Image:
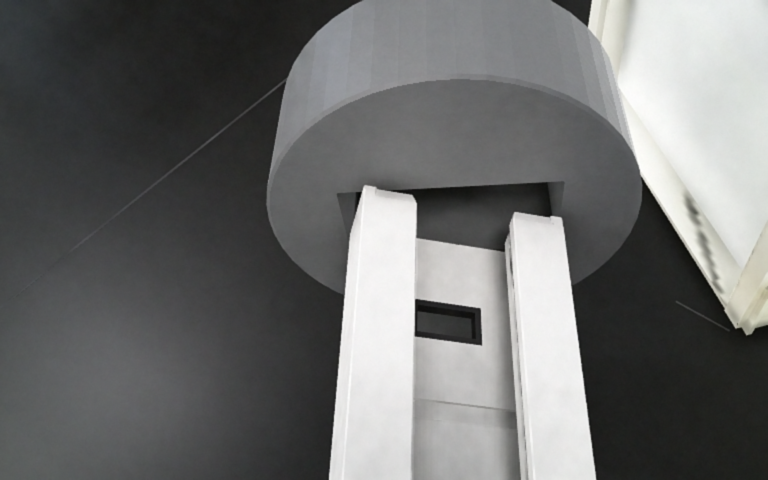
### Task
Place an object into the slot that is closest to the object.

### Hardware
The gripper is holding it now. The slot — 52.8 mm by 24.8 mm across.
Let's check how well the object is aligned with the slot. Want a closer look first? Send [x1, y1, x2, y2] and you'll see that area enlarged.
[180, 100, 560, 480]
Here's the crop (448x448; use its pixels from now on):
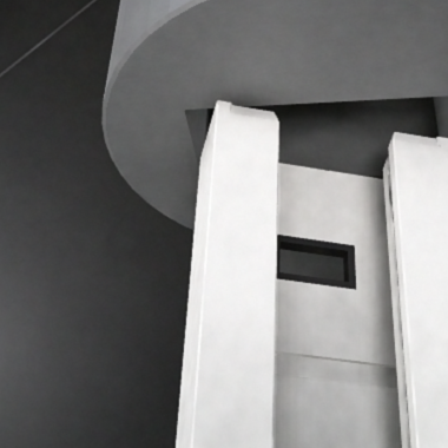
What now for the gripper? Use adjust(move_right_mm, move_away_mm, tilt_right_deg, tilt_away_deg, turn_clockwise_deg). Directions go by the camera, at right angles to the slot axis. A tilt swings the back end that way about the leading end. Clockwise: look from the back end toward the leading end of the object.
adjust(-0.6, -0.1, 1, -2, -18)
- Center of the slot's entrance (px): (319, 142)
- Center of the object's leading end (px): (322, 147)
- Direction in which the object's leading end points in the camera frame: [0.04, -0.81, 0.58]
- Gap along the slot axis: 1 mm
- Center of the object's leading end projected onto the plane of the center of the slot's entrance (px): (322, 142)
